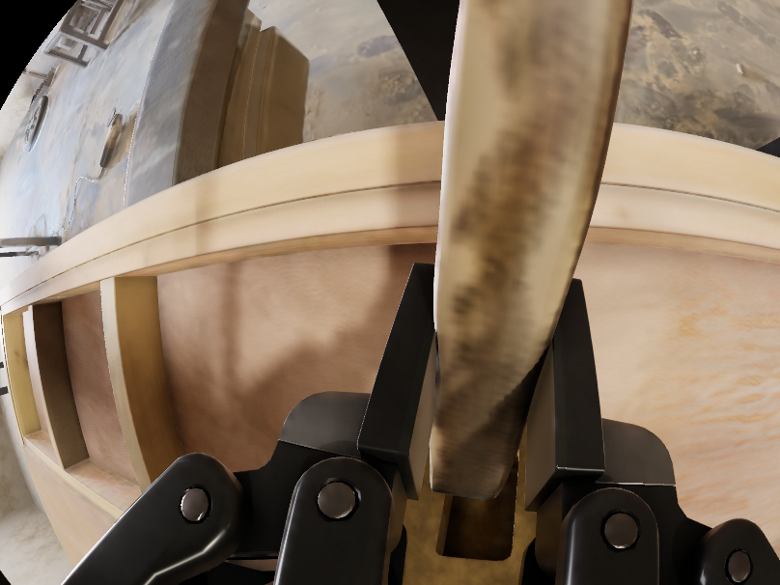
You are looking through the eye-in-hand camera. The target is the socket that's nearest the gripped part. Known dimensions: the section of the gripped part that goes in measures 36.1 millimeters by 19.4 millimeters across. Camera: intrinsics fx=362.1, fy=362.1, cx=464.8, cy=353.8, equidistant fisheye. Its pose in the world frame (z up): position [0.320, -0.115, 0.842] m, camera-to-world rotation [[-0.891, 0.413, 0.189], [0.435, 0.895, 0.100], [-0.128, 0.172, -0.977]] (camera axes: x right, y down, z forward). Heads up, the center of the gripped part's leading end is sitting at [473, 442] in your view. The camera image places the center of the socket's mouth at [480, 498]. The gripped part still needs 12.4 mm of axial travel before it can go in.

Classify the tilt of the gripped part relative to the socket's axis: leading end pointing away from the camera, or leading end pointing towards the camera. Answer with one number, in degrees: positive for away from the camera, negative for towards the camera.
2.1
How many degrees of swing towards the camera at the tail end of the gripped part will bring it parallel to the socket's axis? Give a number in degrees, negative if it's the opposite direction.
-2.1
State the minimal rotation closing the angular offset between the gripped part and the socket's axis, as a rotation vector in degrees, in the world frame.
[3, 4, 8]
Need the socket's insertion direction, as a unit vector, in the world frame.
[0.36, 0.77, -0.52]
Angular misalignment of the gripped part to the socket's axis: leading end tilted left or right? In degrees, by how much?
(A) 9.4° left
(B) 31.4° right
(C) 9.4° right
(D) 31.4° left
A
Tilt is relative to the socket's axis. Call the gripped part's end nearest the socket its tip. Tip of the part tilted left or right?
Left
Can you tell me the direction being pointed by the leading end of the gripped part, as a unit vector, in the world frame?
[0.51, 0.69, -0.52]
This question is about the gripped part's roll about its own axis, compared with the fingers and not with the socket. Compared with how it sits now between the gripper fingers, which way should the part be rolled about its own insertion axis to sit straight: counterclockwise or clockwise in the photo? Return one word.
counterclockwise
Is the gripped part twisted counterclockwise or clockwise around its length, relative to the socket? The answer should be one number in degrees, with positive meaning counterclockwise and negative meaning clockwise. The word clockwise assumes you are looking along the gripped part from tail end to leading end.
-0.4
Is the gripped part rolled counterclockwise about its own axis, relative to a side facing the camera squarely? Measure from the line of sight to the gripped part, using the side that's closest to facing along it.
Yes
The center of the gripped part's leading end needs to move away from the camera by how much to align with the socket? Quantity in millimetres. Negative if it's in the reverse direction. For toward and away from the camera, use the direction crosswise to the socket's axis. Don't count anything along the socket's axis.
-12.3
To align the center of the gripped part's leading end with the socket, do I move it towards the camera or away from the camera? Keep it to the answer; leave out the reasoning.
Towards
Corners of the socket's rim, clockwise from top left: [454, 444], [519, 448], [511, 562], [433, 554]
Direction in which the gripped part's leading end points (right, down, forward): [-0.09, 0.74, 0.67]
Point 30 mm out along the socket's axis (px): [474, 441]
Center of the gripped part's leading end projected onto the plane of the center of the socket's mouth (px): [475, 464]
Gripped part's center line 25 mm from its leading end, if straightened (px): [466, 381]
